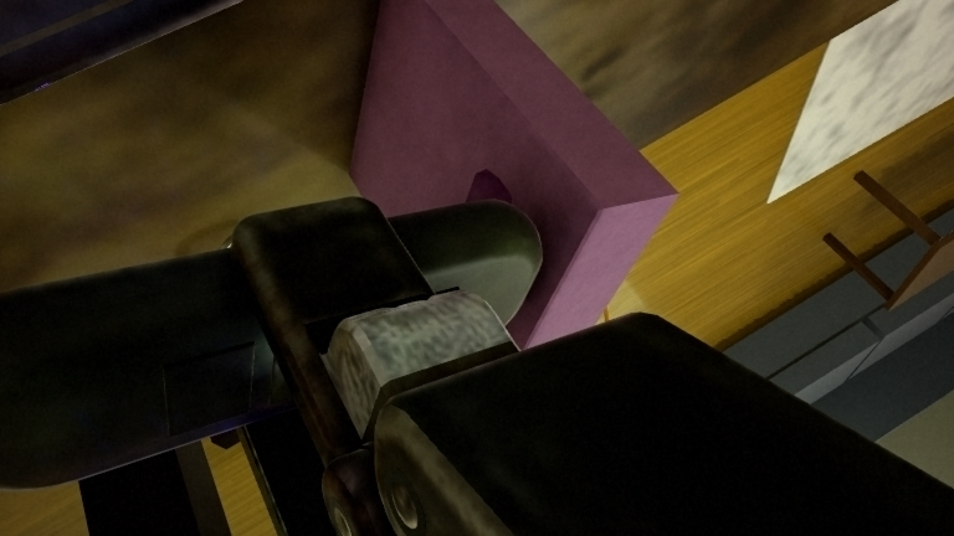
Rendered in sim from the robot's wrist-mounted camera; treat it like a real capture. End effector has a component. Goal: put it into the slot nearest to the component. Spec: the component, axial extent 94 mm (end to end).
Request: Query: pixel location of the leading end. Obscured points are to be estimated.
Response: [523, 268]
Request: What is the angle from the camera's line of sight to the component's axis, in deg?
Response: 54.4
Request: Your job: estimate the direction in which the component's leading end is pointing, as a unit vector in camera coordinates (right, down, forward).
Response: [0.82, -0.21, 0.53]
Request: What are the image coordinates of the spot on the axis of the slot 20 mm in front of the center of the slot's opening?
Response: [395, 273]
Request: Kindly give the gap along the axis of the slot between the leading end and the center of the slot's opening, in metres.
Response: 0.0010
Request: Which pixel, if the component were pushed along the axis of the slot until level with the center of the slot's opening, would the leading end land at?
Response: [526, 267]
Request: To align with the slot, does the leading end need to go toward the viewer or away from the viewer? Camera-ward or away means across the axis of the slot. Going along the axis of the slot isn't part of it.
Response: away
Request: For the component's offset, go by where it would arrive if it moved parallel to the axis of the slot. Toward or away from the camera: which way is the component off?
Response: Toward the camera
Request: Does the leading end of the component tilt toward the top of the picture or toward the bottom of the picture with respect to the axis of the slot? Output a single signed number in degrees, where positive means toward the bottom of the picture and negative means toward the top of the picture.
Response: -1.1
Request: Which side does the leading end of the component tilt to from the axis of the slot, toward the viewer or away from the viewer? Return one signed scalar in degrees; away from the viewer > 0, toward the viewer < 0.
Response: 0.6
